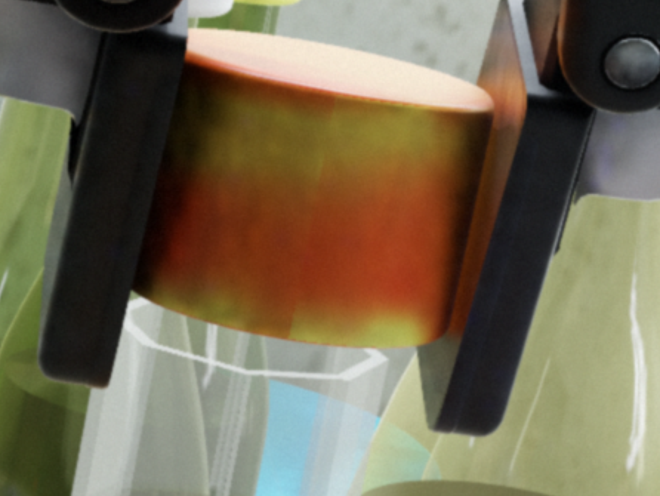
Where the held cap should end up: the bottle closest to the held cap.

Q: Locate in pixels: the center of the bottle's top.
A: (248,335)
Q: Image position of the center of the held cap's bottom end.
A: (283,304)
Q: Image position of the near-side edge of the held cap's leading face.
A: (276,341)
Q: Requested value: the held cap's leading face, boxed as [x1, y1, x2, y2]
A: [116, 260, 447, 351]
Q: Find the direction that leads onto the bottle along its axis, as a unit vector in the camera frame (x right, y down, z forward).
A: [-0.22, 0.96, 0.18]
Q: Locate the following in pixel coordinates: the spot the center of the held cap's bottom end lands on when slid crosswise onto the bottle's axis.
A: (254,308)
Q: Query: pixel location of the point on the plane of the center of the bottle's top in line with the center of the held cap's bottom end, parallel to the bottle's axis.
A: (278,331)
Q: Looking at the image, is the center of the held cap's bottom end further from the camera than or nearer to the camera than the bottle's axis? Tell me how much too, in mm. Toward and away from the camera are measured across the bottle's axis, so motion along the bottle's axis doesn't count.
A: further, 3.3 mm
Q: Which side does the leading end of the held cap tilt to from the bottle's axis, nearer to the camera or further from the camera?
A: nearer
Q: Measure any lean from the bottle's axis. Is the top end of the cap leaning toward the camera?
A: No
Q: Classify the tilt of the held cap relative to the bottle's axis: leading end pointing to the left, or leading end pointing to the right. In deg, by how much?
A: 0 degrees
